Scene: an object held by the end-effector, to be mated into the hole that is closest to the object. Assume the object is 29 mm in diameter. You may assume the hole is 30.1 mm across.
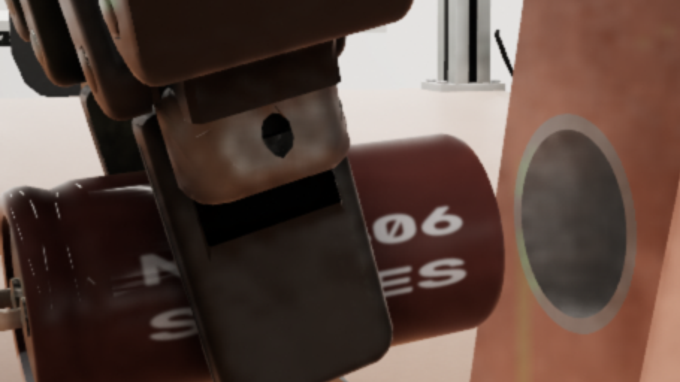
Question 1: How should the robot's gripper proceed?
Tilt the object's rear end 3.7° toward the top of the picture and 3.2° to the near side, pivoting on its leading end. Shift the object 0.8 mm toward the bottom of the picture and 2.9 mm to the far side. Then slide it straight in.
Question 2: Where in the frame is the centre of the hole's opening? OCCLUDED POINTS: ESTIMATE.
[570, 224]
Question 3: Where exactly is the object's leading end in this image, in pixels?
[462, 229]
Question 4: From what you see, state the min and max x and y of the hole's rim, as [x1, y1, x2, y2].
[521, 129, 626, 318]
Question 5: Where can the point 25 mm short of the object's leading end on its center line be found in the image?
[297, 258]
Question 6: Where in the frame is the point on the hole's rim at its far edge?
[522, 228]
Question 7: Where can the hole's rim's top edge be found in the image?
[560, 130]
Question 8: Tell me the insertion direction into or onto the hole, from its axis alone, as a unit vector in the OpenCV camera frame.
[0.83, -0.07, 0.55]
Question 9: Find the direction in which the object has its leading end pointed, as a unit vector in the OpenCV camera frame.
[0.85, -0.14, 0.51]
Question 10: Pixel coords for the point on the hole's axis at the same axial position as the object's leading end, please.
[453, 236]
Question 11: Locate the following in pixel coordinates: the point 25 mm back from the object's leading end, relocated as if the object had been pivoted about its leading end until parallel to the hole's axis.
[299, 246]
